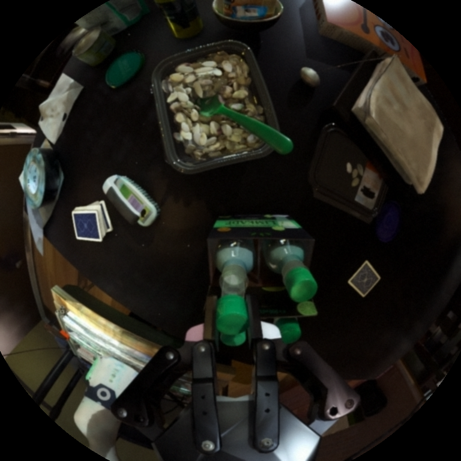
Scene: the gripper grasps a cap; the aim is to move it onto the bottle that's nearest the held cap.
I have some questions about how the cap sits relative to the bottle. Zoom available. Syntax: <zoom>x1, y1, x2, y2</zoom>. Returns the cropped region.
<zoom>190, 250, 290, 350</zoom>
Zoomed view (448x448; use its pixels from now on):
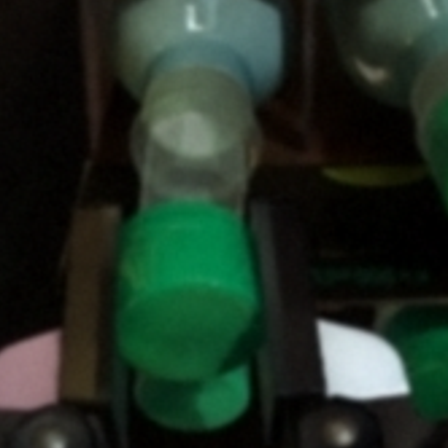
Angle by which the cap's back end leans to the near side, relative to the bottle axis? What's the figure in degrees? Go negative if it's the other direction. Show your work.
Leading end at (184,254)
10 mm back along its center line: (186,293)
If it were straight, that would be at (181,293)
The difference has a component of 0.1 px to the far side
At about 4.24 px/mm, that's 0.1 / 4.24 = 0.0 mm
Its back end leans asin(0.0 / 10) = 0° that way
Final answer: 0
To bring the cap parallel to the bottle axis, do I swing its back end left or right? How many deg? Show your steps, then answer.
Leading end at (184,254)
10 mm back along its center line: (186,293)
If it were straight, that would be at (181,293)
The difference has a component of 5.3 px right
At about 6.21 px/mm, that's 5.3 / 6.21 = 0.9 mm
Its back end leans asin(0.9 / 10) = 5° that way, so its leading end points left
Final answer: left, 5 degrees
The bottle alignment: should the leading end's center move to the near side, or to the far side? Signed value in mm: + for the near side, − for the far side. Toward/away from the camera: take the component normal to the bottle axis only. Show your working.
Leading end at (184,254), bottle at (192,204)
Gap along the axis ≈ 10.4 mm
Pushed straight on, it lands at (186,217)
Its miss has a component of 13.1 px to the far side
Scale that way ≈ 4.21 px/mm
Offset = 13.1 / 4.21 = 3.1 mm
Final answer: +3.1
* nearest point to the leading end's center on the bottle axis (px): (189,241)
